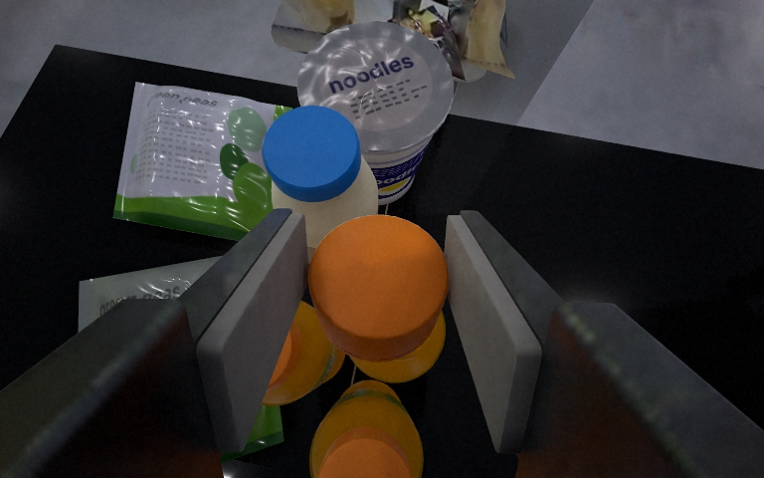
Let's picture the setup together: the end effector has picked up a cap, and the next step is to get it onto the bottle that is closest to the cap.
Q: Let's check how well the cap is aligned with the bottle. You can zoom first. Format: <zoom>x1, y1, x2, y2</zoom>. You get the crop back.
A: <zoom>270, 190, 480, 400</zoom>
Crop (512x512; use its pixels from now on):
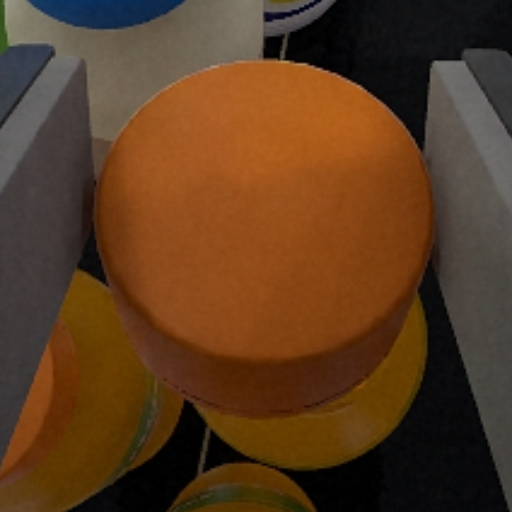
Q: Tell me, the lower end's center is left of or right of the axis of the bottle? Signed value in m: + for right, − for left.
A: -0.0085
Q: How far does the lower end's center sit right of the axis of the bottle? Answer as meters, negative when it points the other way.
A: -0.0085
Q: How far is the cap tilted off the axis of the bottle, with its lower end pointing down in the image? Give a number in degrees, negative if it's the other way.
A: 15
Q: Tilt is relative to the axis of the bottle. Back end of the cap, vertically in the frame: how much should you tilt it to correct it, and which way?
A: 15°, down
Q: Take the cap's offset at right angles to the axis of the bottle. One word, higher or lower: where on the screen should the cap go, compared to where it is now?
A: lower
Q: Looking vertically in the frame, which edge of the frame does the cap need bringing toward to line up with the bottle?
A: The bottom edge
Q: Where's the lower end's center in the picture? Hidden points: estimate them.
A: (262, 268)
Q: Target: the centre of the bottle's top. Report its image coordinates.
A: (316, 318)
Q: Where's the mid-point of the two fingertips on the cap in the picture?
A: (258, 139)
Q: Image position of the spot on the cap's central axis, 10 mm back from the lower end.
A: (264, 228)
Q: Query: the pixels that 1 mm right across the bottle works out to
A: 6.6
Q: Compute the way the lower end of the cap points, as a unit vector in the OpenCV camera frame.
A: [-0.03, 0.53, 0.84]
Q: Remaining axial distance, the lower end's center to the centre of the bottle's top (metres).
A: Hard to tell from nearly end-on: probably 0.0310 to 0.0460 m. A side view would help.
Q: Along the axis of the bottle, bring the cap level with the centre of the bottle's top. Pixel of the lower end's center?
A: (259, 303)
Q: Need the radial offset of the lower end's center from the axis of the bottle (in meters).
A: 0.0087
